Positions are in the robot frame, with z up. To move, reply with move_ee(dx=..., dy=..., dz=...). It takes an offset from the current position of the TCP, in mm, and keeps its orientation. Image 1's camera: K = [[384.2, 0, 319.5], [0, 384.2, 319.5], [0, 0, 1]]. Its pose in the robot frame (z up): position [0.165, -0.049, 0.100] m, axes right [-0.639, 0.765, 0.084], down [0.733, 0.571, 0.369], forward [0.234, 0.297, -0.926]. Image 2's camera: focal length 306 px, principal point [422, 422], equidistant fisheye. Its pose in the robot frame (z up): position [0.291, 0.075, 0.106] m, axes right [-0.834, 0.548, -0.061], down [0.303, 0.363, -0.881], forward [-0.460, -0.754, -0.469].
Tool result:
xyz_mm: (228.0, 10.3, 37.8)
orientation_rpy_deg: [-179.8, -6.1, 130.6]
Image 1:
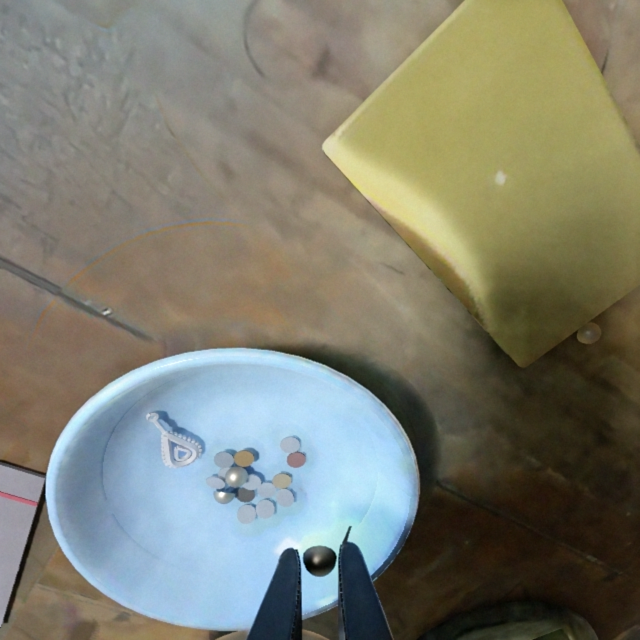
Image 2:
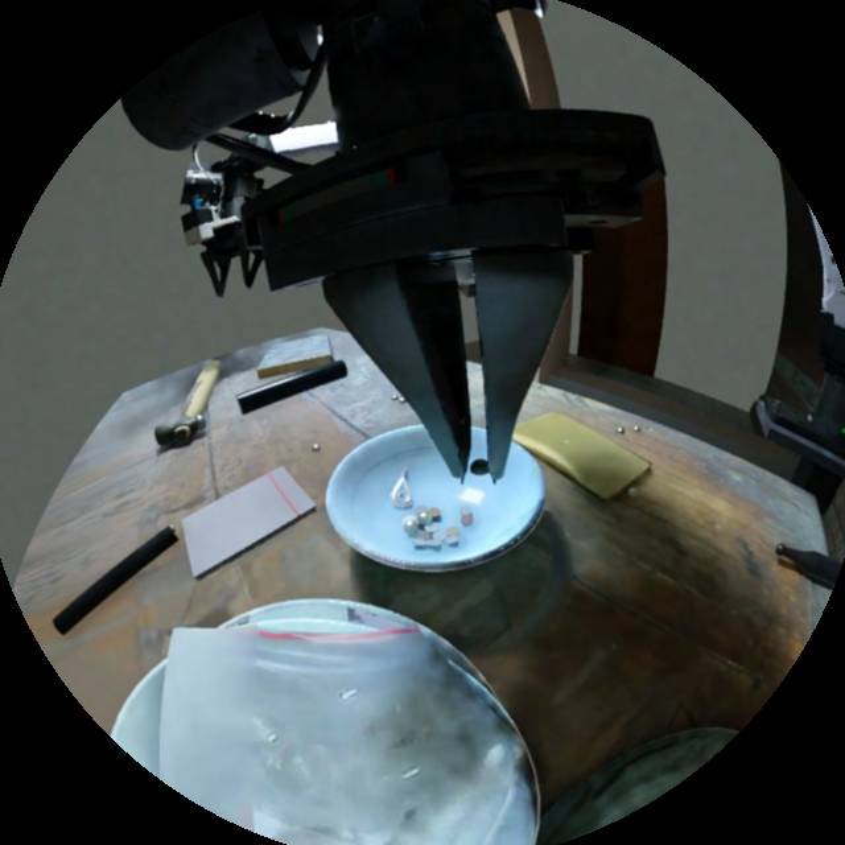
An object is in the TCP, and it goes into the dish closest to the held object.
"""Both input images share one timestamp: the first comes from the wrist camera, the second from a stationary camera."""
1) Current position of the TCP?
(228.0, 10.3, 37.8)
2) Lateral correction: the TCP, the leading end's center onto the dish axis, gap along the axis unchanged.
move_ee(dx=8.9, dy=-17.1, dz=0.0)
